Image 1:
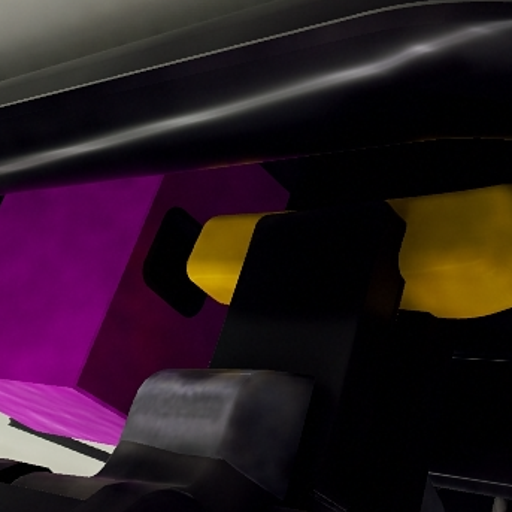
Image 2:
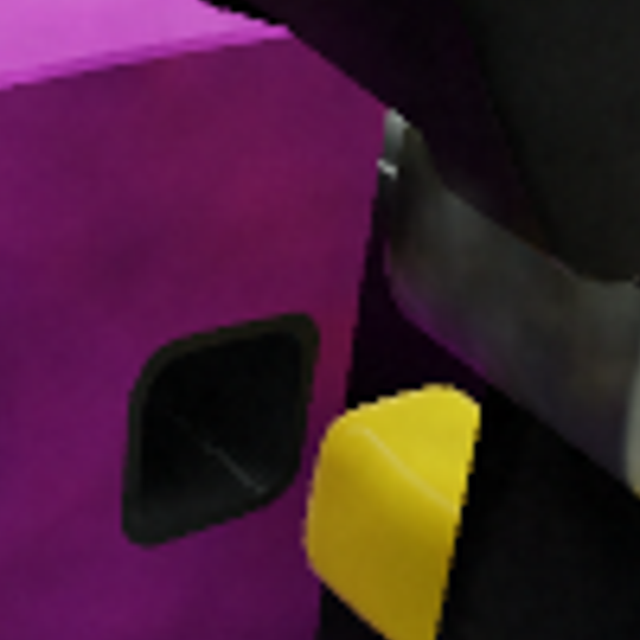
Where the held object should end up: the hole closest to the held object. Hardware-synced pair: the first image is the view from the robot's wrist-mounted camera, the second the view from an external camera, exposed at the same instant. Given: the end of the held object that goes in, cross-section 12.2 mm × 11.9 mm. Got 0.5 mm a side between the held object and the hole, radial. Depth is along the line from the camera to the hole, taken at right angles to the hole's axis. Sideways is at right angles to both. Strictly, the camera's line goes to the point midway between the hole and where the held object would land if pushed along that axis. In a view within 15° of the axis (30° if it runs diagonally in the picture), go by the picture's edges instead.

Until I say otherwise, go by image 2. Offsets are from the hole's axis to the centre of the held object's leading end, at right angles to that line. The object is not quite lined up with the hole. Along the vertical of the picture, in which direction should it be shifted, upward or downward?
Downward

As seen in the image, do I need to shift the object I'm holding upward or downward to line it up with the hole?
downward

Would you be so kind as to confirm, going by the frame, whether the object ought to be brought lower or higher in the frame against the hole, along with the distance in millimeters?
Lower, 4.1 mm

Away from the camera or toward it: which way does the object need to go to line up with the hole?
toward

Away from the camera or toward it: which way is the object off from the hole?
away
